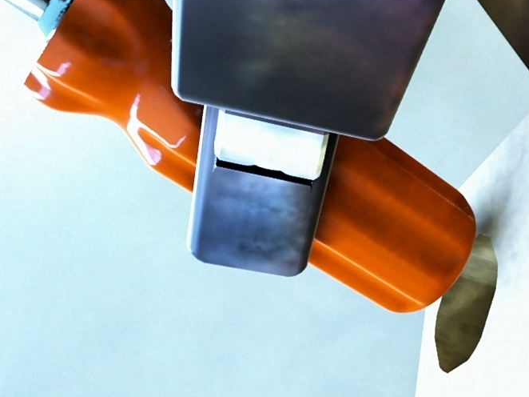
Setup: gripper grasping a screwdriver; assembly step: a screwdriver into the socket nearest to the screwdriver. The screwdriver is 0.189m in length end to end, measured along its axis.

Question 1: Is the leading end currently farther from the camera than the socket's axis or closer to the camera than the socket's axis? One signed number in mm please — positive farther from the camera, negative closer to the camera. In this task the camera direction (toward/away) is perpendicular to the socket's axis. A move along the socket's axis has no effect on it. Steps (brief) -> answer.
Leading end at x=438, y=261, socket at x=463, y=303
Gap along the axis ≈ 6.1 mm
Pushed straight in, it lands at x=463, y=269
Its miss has a component of 9.4 px farther from the camera
Scale that way ≈ 1.66 px/mm
Offset = 9.4 / 1.66 = 5.7 mm
=> +5.7
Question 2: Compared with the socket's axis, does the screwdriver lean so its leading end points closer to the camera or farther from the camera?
Farther
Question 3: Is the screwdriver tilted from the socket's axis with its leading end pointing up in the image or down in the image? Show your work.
Leading end at x=438, y=261
50 mm back along its center line: x=242, y=132
If it were straight, that would be at x=209, y=193
The difference has a component of 65.4 px up in the image
At about 5.2 px/mm, that's 65.4 / 5.2 = 12.6 mm
Its rear end leans asin(12.6 / 50) = 15° that way, so its leading end points down in the image
=> Down
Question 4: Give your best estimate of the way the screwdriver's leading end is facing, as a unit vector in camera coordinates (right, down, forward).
[0.75, 0.47, 0.47]
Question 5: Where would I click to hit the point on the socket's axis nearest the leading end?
x=437, y=295
